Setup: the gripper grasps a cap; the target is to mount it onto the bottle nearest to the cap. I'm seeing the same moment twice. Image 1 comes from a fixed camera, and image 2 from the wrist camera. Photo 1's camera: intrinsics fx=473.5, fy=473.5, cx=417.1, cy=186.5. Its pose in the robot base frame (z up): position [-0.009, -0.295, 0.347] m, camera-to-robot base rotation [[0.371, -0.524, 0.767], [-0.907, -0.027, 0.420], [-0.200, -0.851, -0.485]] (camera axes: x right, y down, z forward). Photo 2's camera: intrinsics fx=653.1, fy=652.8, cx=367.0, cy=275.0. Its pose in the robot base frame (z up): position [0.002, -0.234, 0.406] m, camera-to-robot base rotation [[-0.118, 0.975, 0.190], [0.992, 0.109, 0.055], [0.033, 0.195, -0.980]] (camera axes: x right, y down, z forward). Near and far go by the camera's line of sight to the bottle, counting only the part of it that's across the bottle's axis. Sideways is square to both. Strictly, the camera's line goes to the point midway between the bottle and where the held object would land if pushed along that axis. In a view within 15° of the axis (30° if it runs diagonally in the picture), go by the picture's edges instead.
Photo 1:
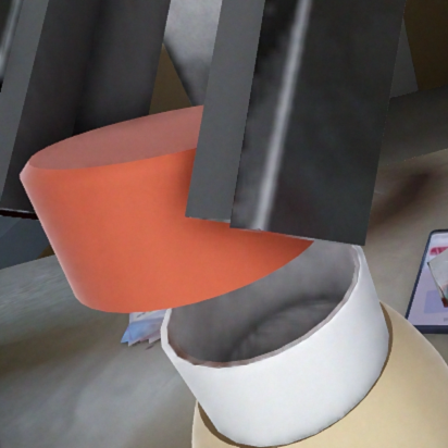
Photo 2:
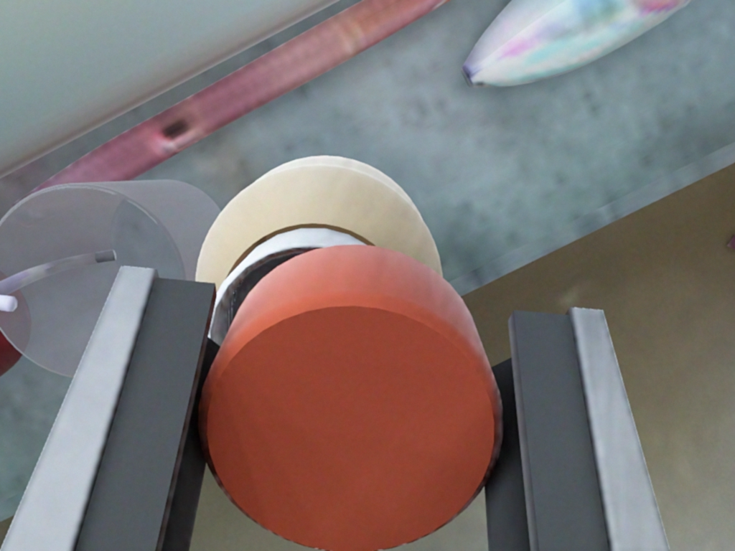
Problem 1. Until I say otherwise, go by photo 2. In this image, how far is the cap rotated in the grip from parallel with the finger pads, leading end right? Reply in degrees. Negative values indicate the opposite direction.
+1
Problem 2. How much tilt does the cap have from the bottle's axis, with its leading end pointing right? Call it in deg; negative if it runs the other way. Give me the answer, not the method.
+1
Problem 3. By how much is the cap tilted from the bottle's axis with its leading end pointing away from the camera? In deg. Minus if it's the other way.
-9
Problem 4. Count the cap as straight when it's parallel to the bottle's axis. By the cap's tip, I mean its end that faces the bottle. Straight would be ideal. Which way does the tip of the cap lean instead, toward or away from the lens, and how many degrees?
Toward the lens, 9°
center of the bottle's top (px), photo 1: (266, 286)
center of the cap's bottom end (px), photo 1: (209, 240)
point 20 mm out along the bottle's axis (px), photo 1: (220, 190)
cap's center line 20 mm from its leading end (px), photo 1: (173, 127)
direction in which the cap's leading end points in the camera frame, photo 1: [0.13, 0.92, 0.37]
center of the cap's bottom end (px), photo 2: (354, 365)
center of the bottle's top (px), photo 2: (308, 344)
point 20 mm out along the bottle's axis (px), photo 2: (300, 386)
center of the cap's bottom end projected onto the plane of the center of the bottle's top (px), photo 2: (353, 346)
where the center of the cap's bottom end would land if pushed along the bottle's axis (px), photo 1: (232, 283)
